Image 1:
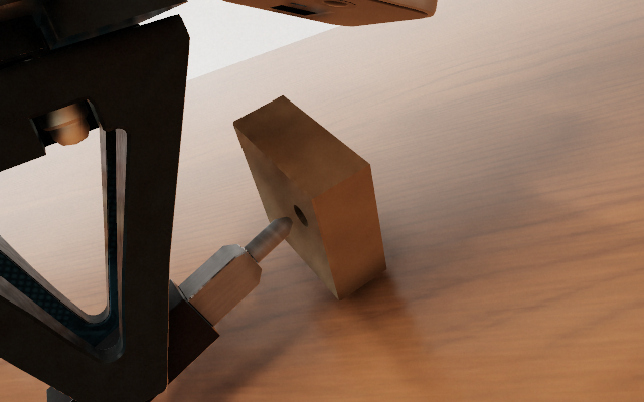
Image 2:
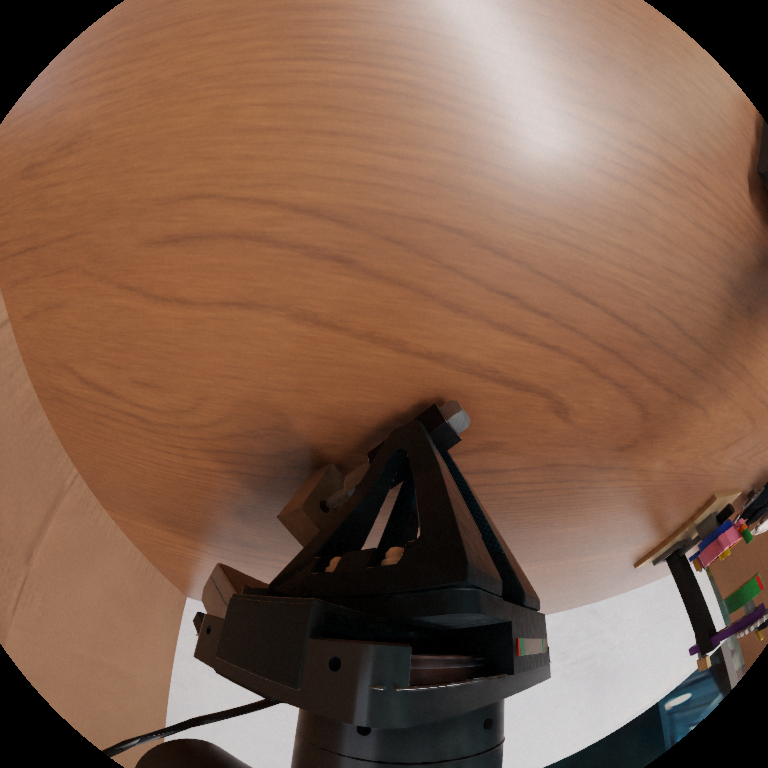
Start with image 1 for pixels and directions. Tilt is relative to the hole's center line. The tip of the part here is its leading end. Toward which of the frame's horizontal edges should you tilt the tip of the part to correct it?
Toward the bottom edge
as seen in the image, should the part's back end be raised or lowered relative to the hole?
it should be raised.
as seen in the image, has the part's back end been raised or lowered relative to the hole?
it's been lowered.
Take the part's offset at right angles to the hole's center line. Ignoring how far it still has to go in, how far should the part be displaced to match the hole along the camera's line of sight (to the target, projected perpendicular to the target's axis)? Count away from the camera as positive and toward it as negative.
+1.4 mm
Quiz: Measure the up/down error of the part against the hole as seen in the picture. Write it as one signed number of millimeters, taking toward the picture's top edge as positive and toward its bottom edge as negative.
+0.7 mm
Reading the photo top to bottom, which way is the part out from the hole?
Toward the top
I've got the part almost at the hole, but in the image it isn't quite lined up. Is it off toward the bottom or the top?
top
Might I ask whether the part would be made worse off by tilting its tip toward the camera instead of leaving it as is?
Yes
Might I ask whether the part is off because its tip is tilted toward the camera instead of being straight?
Yes
